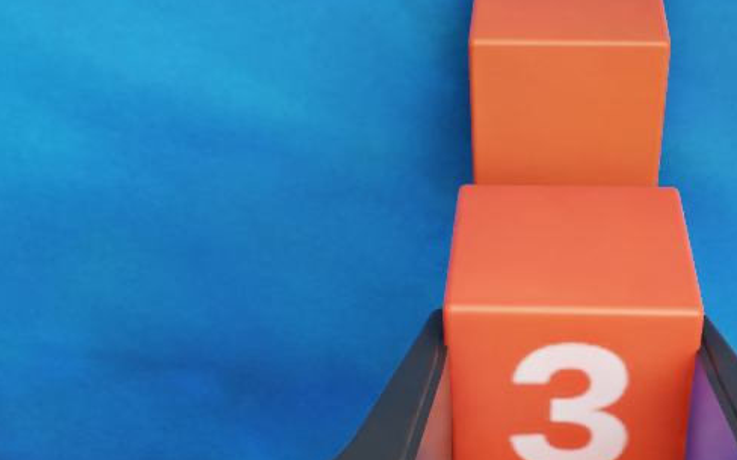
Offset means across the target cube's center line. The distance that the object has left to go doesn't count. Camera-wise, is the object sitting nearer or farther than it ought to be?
farther
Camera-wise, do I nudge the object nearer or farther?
nearer
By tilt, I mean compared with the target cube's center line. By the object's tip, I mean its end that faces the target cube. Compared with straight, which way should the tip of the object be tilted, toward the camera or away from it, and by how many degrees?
Toward the camera, 5°
